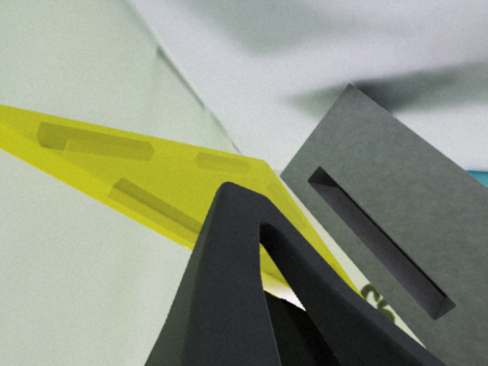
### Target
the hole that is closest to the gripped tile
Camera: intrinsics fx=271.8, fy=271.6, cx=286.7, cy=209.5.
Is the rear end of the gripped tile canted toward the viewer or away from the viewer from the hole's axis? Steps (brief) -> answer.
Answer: If it were straight, the gripped tile would be seen about 30° from end-on
It's seen about 29° from end-on
Its rear end leans 30 - 29 = 1° toward the viewer, so its leading end points away from the viewer
Answer: Toward

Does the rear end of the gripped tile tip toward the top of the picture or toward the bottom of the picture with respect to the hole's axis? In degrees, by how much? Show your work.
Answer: Leading end at (315, 242)
50 mm back along its center line: (186, 276)
If it were straight, that would be at (179, 261)
The difference has a component of 15.1 px toward the bottom of the picture
At about 5.61 px/mm, that's 15.1 / 5.61 = 2.7 mm
Its rear end leans asin(2.7 / 50) = 3° that way, so its leading end points toward the top of the picture
Answer: Down, 3°

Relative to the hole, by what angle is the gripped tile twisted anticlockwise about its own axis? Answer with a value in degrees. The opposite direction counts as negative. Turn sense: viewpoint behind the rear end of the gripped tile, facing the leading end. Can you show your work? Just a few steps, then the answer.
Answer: Across its leading end, its midline runs from (261, 165) to (386, 343)
Matched to the hole, that would run from (255, 172) to (396, 336)
So it's rolled about 6° clockwise
Answer: -6

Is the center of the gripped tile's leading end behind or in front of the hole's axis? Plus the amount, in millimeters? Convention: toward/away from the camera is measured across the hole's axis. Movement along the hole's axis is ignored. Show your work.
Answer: Leading end at (315, 242), hole at (369, 233)
Gap along the axis ≈ 30.3 mm
Pushed straight in, it lands at (351, 237)
Its miss has a component of 18.9 px away from the viewer
Scale that way ≈ 2.33 px/mm
Offset = 18.9 / 2.33 = 8.1 mm
Answer: Behind, 8.1 mm

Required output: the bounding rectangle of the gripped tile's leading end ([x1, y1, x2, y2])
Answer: [257, 160, 394, 346]

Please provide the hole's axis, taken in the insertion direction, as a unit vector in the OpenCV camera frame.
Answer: [0.58, 0.03, 0.81]

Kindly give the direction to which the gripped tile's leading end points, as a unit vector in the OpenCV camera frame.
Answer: [0.55, -0.02, 0.83]

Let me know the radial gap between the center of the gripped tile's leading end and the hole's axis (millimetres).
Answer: 8.1 mm
